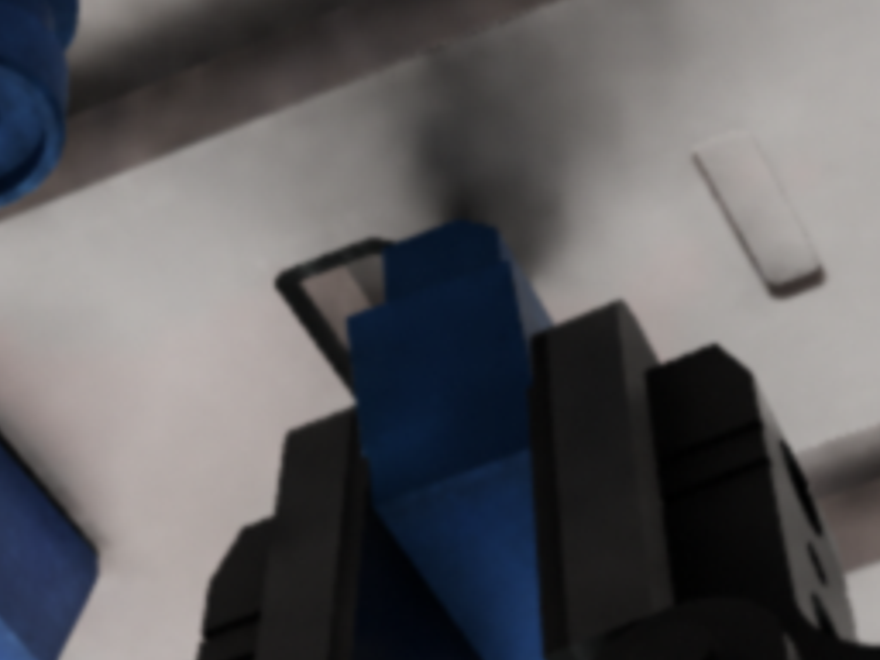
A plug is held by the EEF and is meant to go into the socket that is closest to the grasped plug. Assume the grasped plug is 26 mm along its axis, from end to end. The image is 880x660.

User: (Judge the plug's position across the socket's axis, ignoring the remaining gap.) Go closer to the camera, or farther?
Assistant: Farther.
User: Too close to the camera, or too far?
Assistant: Too close.
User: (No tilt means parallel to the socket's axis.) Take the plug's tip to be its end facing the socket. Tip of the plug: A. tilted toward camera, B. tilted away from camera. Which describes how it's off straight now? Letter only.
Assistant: B
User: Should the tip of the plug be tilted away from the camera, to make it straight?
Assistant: No
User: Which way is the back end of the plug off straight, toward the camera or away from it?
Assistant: Toward the camera, by 2°.
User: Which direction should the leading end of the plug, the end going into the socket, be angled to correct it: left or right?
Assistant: right
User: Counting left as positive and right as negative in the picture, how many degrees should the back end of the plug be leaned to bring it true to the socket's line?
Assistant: 2°
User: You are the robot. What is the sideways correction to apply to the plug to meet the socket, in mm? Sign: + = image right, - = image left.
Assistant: -5 mm
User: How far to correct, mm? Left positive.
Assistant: 5 mm
